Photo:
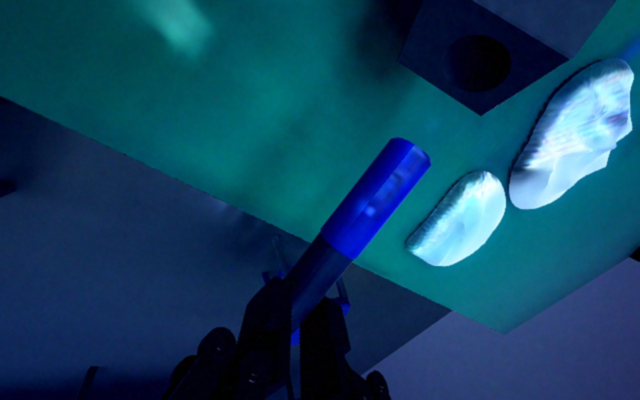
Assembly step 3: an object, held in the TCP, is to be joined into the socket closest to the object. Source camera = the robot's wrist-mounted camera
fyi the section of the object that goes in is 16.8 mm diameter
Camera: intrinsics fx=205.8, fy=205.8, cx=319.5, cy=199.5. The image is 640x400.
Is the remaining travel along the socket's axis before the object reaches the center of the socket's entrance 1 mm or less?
No
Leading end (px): x=411, y=150
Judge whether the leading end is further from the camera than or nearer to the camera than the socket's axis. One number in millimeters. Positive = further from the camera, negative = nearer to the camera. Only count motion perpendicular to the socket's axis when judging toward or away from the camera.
+4.5
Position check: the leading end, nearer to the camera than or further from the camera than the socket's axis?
Further
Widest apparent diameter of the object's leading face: 49 px
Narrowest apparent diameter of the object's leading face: 13 px
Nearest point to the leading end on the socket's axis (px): x=414, y=144
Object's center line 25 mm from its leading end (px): x=366, y=206
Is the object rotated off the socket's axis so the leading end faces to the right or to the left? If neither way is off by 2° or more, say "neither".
neither
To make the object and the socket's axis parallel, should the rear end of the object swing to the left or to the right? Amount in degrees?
1° right
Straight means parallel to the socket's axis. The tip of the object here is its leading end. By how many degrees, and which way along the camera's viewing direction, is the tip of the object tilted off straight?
10° toward the camera
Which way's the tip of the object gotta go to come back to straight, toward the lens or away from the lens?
Away
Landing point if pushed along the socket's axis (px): x=466, y=77
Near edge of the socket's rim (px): x=493, y=38
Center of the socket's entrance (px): x=472, y=66
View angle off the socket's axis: 46°
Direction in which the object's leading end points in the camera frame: [0.58, -0.79, -0.18]
